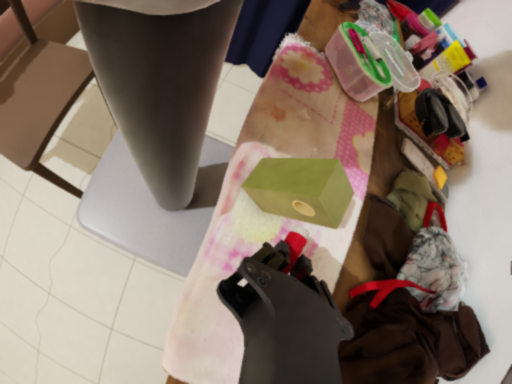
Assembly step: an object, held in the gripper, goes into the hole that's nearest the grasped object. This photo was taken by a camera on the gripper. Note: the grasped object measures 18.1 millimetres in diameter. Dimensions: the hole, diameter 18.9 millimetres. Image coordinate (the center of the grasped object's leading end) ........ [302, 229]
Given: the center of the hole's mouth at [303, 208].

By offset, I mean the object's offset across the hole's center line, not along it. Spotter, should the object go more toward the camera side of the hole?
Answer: Yes
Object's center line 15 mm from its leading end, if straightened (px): [293, 244]
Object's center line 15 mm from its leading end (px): [293, 244]
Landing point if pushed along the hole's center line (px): [310, 215]
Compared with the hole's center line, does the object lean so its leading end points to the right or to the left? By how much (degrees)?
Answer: 1 degree left
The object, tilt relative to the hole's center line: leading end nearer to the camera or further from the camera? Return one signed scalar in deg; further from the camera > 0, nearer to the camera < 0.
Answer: 0
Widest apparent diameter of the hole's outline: 21 px
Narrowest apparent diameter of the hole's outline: 9 px
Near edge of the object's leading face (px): [303, 227]
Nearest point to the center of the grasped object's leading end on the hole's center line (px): [294, 223]
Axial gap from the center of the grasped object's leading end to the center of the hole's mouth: 16 mm
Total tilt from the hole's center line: 1 degree
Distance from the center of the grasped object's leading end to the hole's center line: 10 mm
